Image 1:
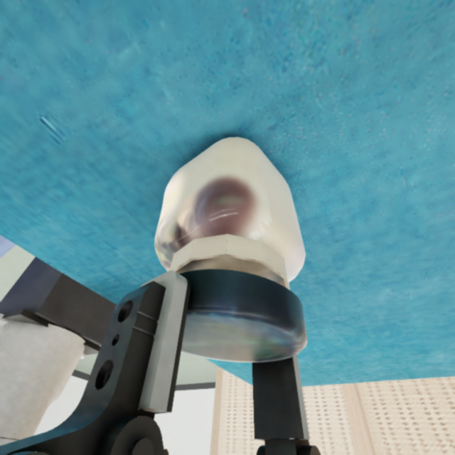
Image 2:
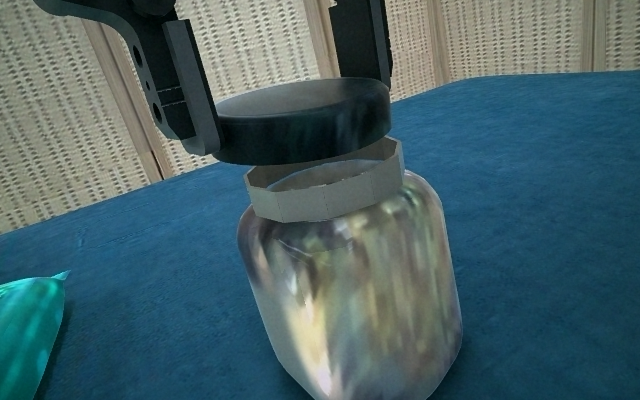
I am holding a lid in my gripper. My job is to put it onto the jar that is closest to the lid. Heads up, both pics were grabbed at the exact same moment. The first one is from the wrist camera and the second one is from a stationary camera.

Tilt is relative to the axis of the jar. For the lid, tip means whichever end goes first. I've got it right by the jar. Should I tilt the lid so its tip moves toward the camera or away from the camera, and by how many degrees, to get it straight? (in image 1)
Tip away from the camera, 4.1°
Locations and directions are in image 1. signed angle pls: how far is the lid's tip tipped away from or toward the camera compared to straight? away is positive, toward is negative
-4.1°
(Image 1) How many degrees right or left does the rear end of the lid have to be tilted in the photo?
2.7° right.
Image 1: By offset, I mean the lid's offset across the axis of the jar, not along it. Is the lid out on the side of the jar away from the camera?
No
